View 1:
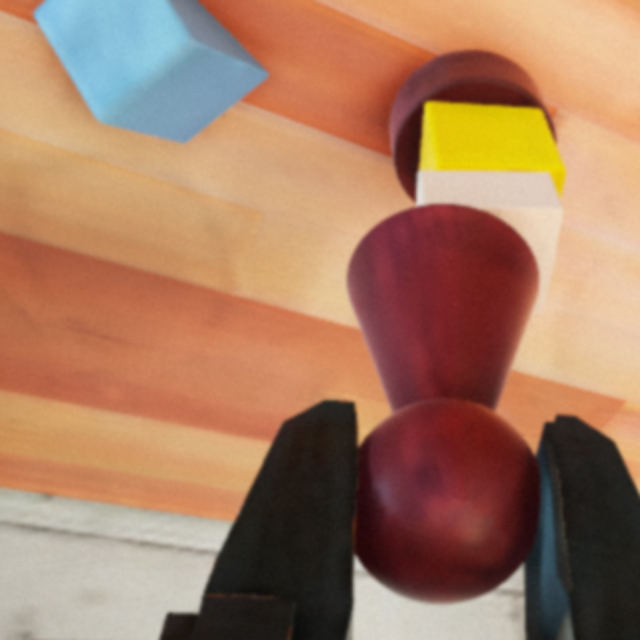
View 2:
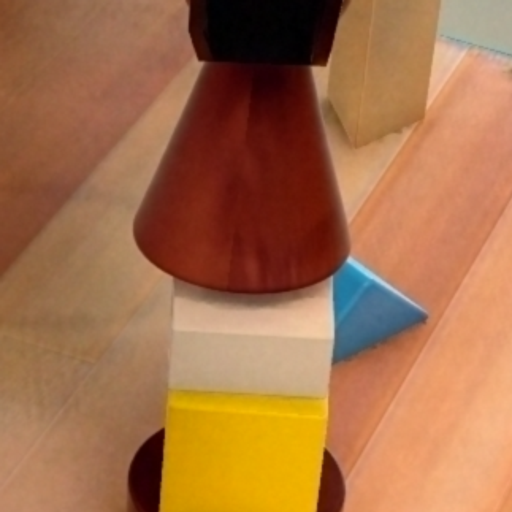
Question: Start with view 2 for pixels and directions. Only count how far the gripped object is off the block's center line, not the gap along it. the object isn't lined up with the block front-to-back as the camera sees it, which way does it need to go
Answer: forward, toward the camera
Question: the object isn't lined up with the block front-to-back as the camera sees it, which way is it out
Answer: back, away from the camera
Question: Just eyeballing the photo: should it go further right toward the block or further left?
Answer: It should go further right.
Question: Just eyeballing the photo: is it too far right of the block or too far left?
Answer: It's too far left.
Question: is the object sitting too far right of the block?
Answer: no
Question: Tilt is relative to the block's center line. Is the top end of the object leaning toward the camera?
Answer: No
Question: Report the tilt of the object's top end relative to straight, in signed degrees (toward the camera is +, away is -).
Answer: -5.8°
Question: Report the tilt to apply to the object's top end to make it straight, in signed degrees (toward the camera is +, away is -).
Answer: +5.8°
